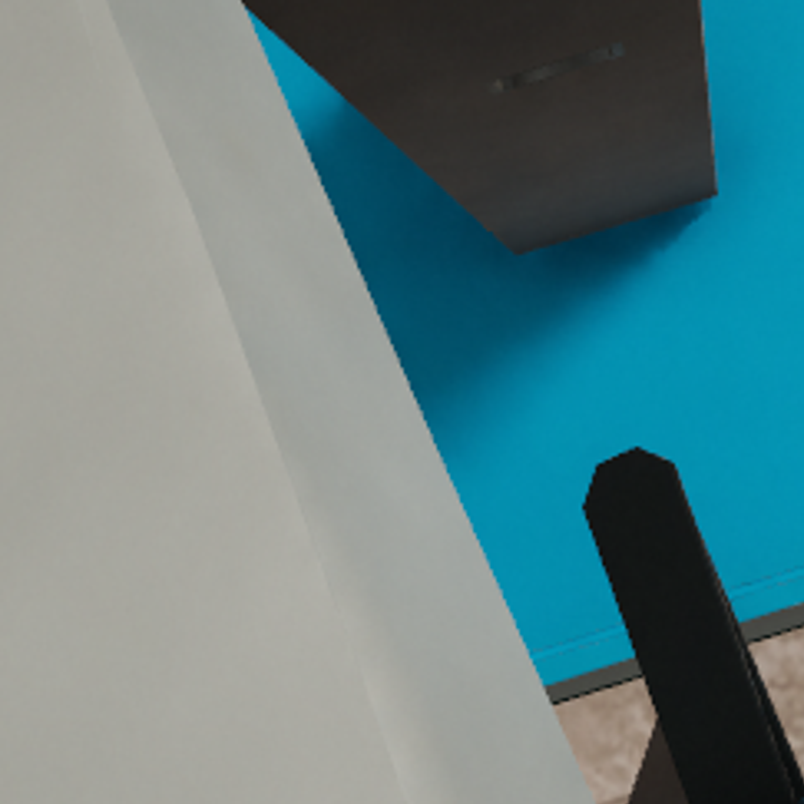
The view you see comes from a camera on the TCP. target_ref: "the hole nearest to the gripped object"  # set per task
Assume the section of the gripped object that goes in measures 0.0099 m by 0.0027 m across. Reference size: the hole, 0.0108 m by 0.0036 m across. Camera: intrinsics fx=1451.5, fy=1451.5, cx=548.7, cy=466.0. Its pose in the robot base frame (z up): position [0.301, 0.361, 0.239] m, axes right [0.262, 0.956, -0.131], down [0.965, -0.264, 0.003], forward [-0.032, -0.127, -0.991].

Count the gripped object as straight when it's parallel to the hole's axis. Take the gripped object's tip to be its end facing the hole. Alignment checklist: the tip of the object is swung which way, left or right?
left
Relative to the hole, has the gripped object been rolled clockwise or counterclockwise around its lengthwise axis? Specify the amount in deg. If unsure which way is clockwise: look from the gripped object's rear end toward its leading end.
16 deg counterclockwise
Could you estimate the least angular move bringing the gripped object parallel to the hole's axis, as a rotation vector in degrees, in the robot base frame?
[0, 6, -6]
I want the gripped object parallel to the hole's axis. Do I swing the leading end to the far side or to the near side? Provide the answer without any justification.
Near side
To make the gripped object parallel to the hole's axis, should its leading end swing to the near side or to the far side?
Near side
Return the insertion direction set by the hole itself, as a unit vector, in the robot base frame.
[-1.00, 0.00, 0.00]
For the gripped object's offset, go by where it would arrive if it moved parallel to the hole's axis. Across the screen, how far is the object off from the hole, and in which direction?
3 mm to the left
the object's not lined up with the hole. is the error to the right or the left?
to the left
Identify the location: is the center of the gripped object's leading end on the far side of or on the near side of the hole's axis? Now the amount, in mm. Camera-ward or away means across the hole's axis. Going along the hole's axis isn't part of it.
0 mm
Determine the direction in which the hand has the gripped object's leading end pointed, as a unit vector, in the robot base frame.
[-0.99, -0.11, -0.10]
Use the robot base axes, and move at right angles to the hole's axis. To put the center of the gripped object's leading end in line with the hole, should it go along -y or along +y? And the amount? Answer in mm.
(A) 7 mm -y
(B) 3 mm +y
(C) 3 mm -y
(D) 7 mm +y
B
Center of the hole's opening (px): (554, 69)
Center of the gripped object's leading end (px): (619, 452)
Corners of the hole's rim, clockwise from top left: (493, 82), (610, 45), (614, 56), (500, 92)
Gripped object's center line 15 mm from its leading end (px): (680, 611)
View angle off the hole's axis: 73 deg
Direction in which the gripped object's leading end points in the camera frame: [-0.35, -0.93, 0.15]
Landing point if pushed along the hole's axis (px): (517, 80)
